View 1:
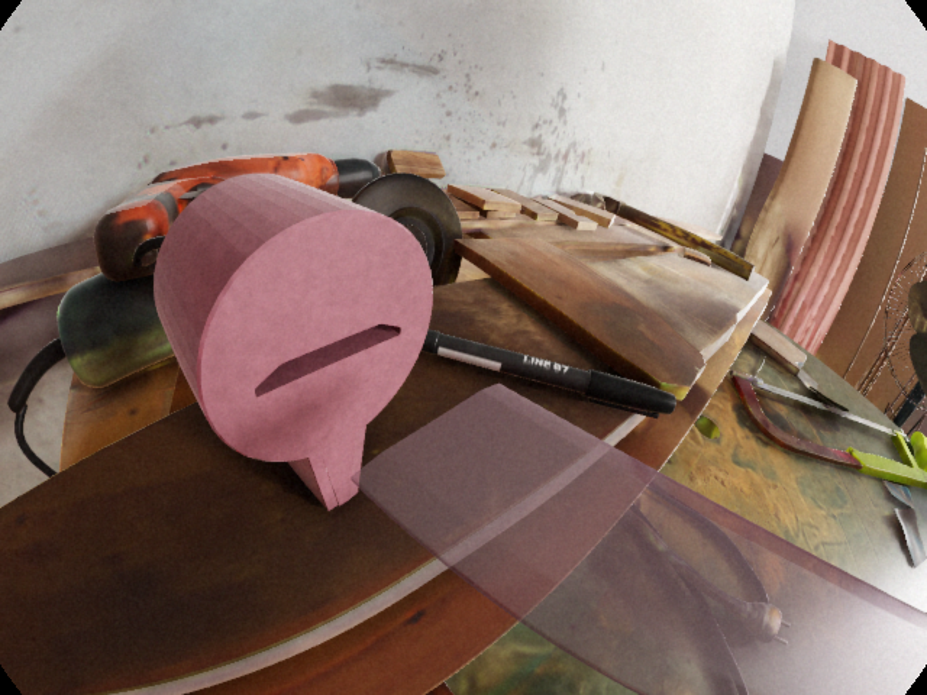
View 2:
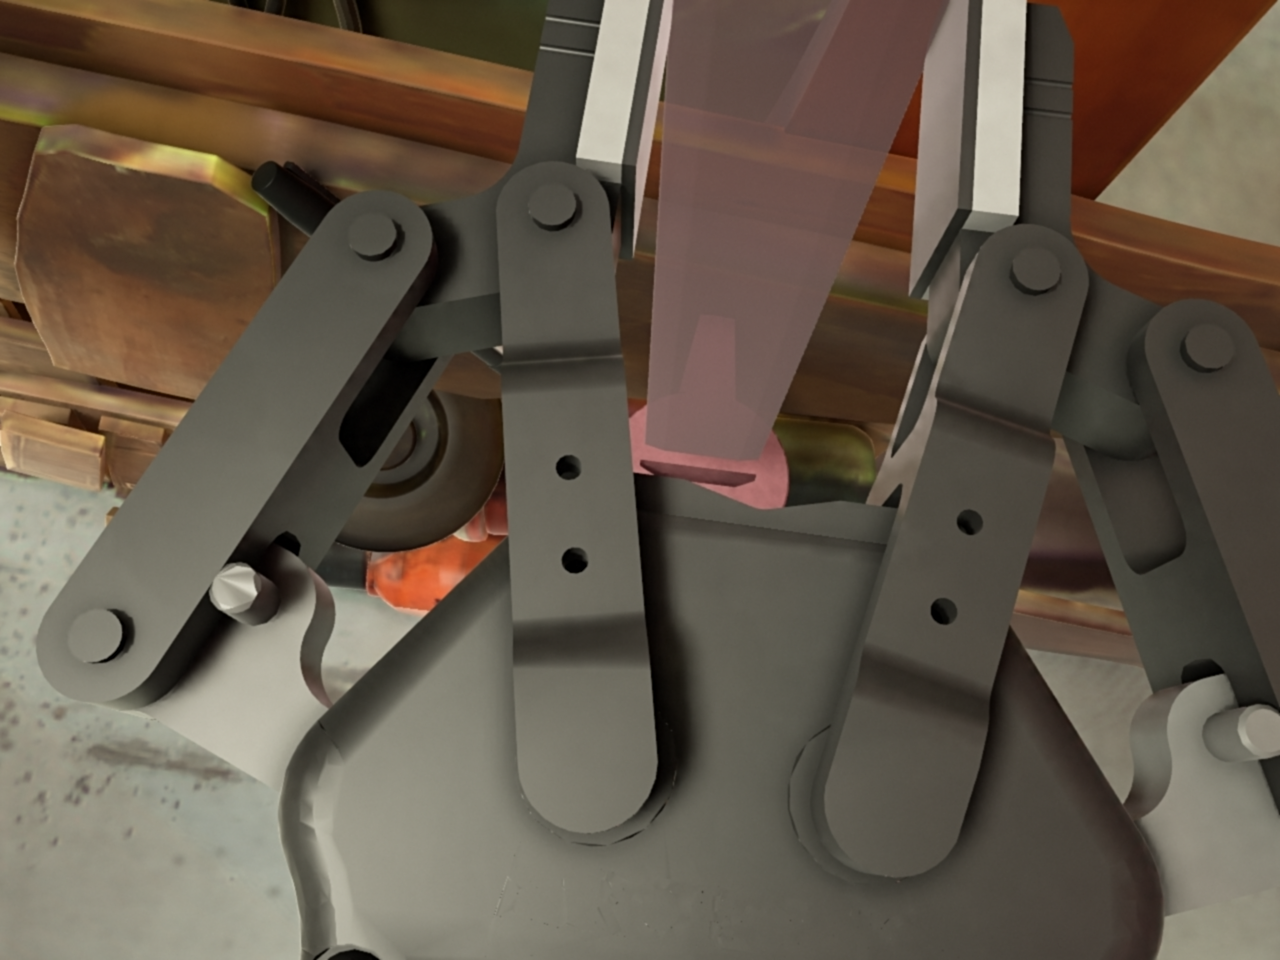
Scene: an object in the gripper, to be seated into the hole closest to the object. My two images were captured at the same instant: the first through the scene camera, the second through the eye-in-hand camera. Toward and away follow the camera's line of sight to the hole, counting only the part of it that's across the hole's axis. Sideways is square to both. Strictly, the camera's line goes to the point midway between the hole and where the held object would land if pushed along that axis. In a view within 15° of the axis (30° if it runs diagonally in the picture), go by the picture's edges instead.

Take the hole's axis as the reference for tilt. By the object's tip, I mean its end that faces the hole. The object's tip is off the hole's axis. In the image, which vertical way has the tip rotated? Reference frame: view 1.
Down

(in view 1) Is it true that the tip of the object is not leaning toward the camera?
Yes

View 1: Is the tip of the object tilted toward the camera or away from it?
away

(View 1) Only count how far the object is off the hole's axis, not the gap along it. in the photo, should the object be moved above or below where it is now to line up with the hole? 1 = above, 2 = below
2

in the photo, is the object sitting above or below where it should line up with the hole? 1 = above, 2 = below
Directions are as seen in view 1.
1

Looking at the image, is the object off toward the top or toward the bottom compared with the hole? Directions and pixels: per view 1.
It's off toward the top of the image.

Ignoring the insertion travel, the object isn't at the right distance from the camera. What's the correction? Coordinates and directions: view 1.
Move it farther from the camera.

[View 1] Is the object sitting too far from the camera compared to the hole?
No
